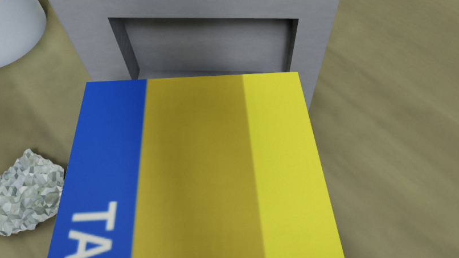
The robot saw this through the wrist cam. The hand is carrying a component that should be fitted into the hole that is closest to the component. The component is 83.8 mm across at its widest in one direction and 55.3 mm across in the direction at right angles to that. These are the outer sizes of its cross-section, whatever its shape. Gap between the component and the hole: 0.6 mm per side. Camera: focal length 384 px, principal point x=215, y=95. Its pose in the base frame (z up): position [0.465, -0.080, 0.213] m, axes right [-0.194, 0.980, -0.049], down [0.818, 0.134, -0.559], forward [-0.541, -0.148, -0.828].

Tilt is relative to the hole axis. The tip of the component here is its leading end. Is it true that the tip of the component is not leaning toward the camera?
Yes
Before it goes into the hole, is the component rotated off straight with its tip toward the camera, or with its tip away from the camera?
It's rotated with its tip away from the camera.
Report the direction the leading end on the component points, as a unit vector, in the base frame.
[-0.96, -0.24, -0.10]
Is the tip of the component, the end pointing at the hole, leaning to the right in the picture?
No
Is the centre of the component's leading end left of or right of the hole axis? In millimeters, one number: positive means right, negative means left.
-1.6
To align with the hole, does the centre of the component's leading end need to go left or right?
right
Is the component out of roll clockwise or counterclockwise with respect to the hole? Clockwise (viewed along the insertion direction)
clockwise
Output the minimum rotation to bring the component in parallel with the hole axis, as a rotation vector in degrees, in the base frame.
[-1, 5, -7]
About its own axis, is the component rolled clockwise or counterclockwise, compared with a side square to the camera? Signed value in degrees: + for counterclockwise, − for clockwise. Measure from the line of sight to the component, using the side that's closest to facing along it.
2.7
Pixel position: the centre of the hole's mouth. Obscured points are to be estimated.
x=205, y=58
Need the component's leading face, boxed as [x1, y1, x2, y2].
[86, 71, 297, 154]
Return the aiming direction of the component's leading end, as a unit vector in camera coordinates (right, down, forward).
[-0.05, -0.77, 0.64]
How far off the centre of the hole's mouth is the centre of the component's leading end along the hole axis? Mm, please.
34.8 mm
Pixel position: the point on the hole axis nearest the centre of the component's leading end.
x=200, y=118
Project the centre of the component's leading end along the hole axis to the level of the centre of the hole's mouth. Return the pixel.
x=202, y=58
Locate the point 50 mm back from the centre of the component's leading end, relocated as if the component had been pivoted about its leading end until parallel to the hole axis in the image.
x=184, y=231
